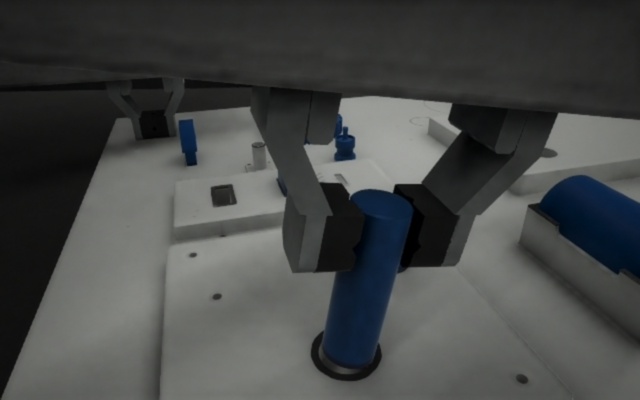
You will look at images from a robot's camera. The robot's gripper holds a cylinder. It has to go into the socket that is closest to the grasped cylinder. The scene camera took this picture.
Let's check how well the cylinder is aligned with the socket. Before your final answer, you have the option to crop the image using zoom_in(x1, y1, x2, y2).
zoom_in(240, 130, 510, 400)
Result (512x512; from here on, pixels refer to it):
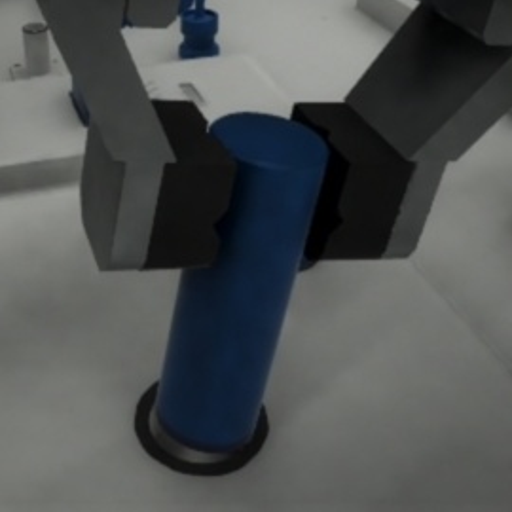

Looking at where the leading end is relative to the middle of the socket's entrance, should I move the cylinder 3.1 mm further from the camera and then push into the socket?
No. Swing the cylinder's top 9° to the left and 3° nearer to the camera, pivoting on its leading end. Then make that move, and guide it straight in.

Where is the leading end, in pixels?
(204, 416)

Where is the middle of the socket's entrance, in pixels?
(201, 420)

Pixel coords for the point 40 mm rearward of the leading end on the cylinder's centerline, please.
(253, 199)

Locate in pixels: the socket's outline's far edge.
(202, 381)

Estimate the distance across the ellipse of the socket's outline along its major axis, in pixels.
105 px

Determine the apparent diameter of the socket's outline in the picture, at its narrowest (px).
79 px

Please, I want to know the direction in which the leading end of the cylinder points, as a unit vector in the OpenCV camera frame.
[-0.14, 0.89, 0.43]

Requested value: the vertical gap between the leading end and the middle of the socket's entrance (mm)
4.3 mm

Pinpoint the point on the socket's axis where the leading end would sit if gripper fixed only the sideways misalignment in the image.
(202, 400)

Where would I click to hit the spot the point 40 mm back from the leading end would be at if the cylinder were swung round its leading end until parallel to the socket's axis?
(209, 203)

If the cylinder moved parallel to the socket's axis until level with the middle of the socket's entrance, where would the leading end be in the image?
(204, 435)
